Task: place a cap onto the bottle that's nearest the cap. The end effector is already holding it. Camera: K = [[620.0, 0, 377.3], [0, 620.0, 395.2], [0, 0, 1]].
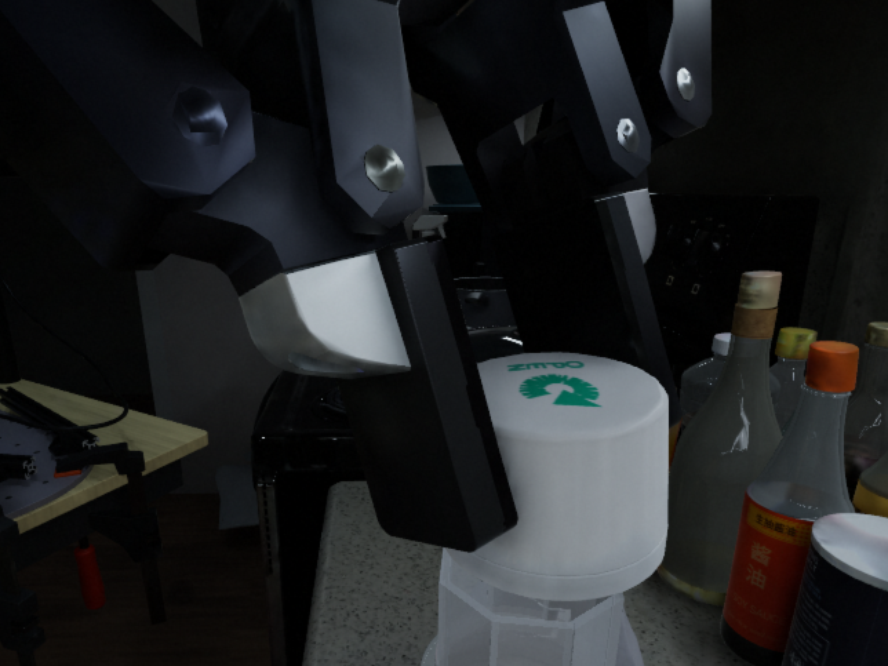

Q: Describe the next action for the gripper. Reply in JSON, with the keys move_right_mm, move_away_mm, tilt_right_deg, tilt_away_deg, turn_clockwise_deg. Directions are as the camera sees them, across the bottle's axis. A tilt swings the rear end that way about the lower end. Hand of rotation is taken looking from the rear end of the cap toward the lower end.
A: {"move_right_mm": -2.4, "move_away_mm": -3.1, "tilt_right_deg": 3, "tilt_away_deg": 5, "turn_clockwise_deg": 0}

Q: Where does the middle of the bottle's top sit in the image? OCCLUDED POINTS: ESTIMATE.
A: (527, 568)

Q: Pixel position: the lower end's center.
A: (546, 527)

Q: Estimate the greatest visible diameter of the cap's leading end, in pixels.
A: 226

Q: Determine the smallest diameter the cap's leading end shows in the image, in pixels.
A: 129

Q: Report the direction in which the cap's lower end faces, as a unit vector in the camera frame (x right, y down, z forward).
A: [0.10, 0.92, 0.39]

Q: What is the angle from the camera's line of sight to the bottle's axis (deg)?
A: 56

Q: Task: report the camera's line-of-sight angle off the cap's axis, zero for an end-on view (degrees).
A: 55

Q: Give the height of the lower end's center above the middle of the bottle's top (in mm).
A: 6

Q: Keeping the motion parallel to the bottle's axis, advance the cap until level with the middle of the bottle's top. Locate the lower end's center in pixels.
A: (544, 559)

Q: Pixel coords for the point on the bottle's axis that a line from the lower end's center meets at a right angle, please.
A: (529, 536)

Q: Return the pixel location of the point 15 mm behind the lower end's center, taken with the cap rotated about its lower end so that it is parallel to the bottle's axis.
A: (554, 437)
